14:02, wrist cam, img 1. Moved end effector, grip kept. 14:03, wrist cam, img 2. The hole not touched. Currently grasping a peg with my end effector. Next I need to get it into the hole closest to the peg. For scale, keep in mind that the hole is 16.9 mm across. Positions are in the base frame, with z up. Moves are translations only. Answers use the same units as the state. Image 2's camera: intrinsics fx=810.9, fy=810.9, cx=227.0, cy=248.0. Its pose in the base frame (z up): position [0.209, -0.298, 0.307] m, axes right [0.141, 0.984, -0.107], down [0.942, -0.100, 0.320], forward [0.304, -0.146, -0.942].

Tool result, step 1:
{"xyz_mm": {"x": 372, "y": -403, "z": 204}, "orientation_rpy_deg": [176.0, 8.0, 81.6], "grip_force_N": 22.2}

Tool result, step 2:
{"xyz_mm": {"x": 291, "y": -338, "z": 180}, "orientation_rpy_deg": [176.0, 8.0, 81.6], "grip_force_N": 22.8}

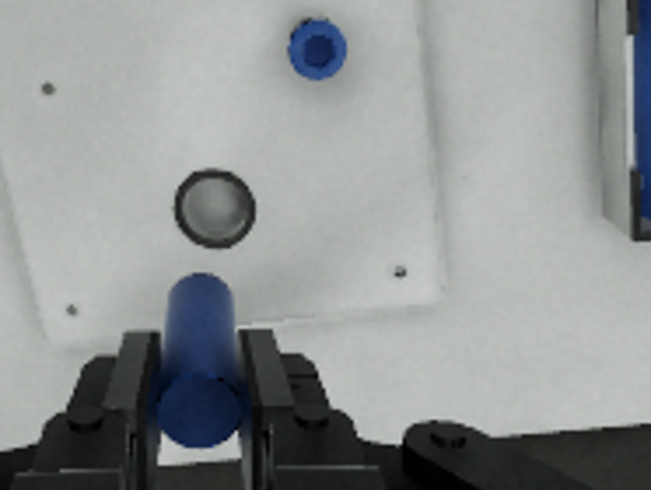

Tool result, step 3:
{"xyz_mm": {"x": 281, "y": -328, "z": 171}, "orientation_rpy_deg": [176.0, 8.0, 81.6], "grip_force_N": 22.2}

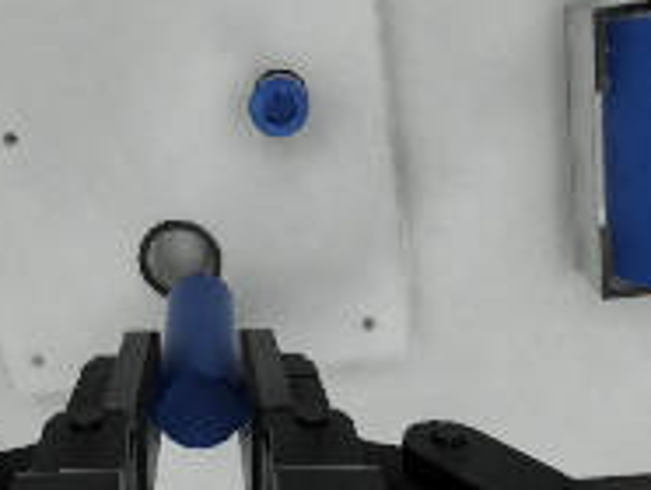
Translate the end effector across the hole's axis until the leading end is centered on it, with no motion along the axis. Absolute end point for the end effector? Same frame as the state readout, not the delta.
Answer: {"x": 275, "y": -335, "z": 171}
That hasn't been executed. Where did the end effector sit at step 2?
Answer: {"x": 291, "y": -338, "z": 180}
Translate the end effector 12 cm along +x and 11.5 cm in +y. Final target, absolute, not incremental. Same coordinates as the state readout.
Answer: {"x": 401, "y": -213, "z": 171}
